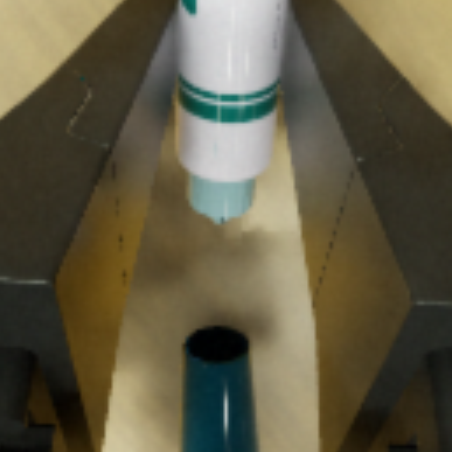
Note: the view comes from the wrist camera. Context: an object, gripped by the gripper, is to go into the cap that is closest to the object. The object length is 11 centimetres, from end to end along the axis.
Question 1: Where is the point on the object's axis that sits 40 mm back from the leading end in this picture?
x=231, y=28
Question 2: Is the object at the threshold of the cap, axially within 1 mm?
no
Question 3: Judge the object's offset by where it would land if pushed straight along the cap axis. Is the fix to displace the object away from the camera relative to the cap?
Yes
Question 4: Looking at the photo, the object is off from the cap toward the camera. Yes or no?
Yes
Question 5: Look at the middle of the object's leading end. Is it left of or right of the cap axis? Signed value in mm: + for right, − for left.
+1.4
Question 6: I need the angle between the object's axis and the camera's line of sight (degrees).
50°
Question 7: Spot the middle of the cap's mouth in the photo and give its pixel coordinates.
x=216, y=344
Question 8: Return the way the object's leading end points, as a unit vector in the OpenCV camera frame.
[-0.03, 0.86, 0.52]
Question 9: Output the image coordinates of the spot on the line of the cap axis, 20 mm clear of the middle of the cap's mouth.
x=213, y=254
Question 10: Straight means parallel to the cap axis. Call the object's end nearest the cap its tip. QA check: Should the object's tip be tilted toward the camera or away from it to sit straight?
The tip should be tilted 15° toward the camera.
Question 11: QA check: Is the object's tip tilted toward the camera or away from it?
The tip is tilted 15° away from the camera.
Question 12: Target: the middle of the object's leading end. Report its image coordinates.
x=219, y=221
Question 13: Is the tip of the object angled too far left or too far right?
Too far left
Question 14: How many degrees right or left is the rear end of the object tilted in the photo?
4° right.
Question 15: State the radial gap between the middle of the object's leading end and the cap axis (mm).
6.5 mm
